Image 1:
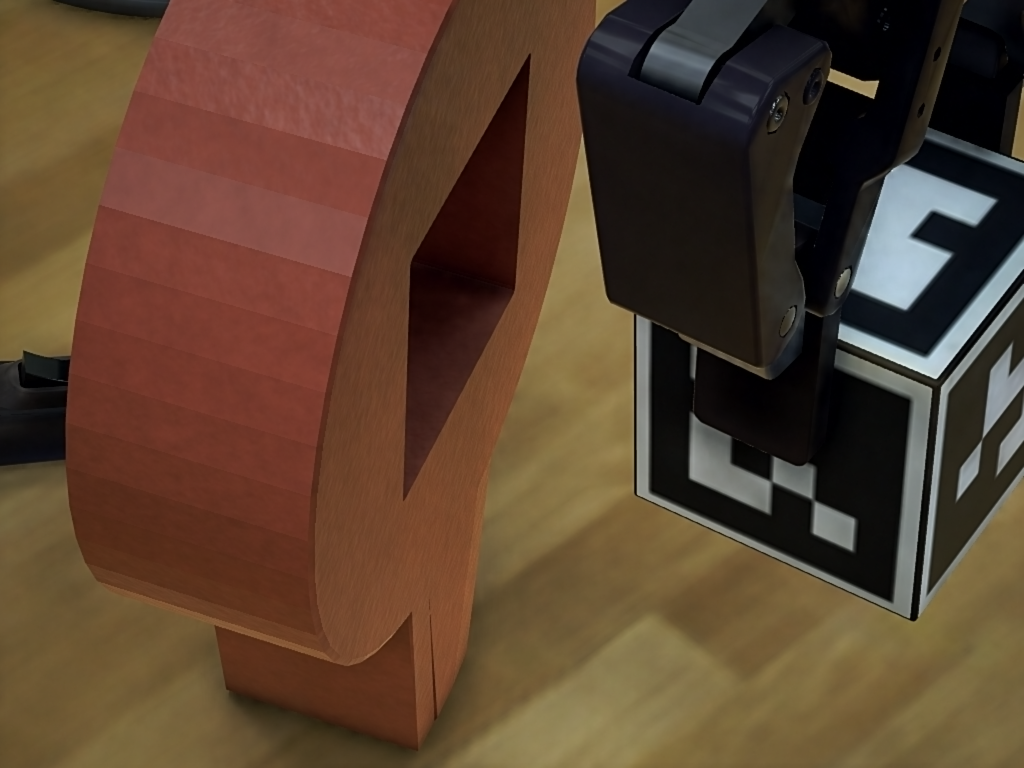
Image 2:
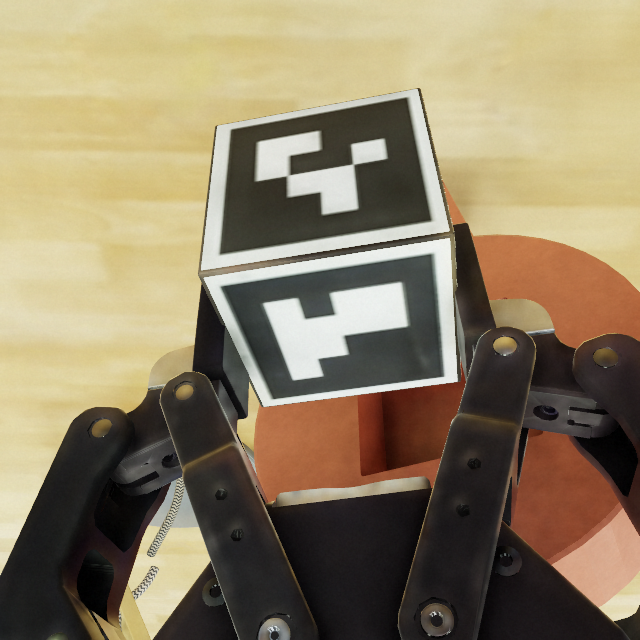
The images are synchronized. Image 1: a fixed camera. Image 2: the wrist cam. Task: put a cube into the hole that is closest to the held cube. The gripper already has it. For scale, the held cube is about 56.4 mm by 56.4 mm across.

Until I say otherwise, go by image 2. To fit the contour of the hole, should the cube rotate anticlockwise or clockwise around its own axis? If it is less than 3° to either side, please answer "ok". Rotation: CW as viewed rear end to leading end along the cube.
ok
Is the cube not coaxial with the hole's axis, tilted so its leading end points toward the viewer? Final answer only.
no
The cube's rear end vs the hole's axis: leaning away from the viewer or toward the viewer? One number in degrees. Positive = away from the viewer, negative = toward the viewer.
-9
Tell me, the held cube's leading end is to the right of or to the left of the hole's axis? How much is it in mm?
13.2 mm left
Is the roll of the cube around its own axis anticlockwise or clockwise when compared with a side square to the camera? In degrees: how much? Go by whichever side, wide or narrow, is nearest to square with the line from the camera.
7° clockwise
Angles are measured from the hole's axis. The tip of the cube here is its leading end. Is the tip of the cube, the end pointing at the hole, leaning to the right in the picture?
No
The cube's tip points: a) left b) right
a
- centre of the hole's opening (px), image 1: [466, 277]
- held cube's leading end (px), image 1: [716, 287]
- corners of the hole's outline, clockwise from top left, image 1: [531, 50], [515, 291], [402, 503], [410, 261]
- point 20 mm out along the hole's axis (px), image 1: [574, 308]
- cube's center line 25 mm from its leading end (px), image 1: [841, 339]
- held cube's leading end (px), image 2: [353, 318]
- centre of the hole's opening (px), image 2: [437, 382]
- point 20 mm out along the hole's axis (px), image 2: [418, 346]
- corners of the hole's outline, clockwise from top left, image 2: [355, 342], [506, 296], [543, 434], [360, 476]
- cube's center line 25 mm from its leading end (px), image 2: [339, 261]
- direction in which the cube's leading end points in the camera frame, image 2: [0.19, 0.62, 0.76]
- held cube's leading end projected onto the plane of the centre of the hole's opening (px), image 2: [400, 395]
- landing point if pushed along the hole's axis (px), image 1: [493, 224]
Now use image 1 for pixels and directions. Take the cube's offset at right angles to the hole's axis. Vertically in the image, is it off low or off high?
High
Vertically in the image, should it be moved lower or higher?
Lower
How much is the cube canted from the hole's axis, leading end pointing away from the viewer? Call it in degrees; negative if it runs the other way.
13
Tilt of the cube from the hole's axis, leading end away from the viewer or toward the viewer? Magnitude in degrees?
13° away
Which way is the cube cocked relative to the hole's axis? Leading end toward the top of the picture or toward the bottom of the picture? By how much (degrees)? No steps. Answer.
7° up
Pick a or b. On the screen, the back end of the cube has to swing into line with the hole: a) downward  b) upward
b
